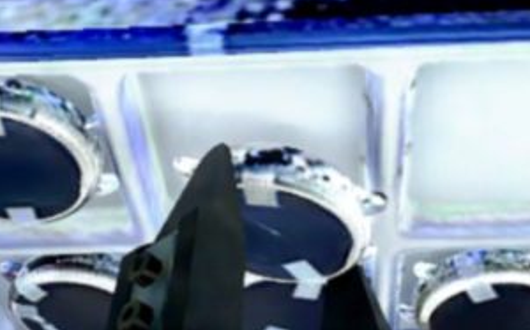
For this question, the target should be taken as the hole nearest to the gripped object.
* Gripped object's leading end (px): [281, 194]
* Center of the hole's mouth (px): [255, 161]
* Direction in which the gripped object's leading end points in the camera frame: [0.19, -0.69, 0.69]
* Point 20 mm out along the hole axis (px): [249, 228]
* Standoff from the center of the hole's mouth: 3 mm
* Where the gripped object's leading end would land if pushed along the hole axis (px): [281, 185]
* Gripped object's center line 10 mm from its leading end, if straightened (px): [279, 227]
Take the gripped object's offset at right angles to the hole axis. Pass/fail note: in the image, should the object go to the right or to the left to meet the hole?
To the left
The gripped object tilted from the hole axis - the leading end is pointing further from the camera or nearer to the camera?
Nearer
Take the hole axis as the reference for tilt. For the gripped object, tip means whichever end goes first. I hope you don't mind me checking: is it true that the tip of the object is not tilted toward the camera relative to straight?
No
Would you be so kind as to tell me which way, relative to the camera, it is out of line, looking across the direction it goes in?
Away from the camera
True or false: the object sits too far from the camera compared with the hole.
True
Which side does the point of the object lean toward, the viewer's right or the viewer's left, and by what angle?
The viewer's right, 8°
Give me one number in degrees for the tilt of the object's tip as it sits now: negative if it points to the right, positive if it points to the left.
-8°
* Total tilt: 9 degrees
